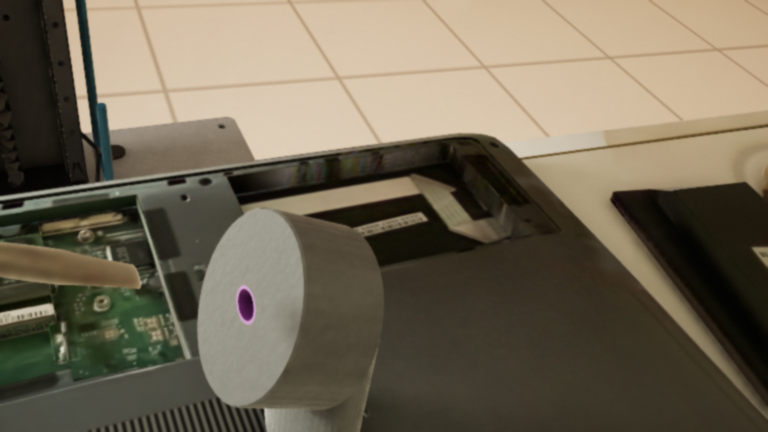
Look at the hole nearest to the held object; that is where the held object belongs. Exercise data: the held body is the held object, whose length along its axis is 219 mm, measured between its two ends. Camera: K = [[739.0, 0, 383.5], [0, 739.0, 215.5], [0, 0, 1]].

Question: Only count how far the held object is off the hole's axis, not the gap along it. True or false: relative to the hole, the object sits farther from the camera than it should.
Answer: True

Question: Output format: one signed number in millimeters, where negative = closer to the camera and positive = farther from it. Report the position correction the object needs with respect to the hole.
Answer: -1.3

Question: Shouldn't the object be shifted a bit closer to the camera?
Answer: Yes

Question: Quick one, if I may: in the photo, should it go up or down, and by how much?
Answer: Down, 3.1 mm

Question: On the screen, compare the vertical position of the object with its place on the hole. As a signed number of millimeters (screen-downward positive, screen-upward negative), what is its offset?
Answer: -3.1 mm

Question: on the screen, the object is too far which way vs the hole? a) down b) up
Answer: b

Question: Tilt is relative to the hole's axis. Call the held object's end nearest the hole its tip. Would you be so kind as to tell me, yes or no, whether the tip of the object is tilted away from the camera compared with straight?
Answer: Yes

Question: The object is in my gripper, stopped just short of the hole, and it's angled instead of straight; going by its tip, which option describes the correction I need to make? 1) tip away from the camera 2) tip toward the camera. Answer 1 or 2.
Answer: 2

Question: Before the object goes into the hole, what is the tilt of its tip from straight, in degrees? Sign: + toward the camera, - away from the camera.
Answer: -5°
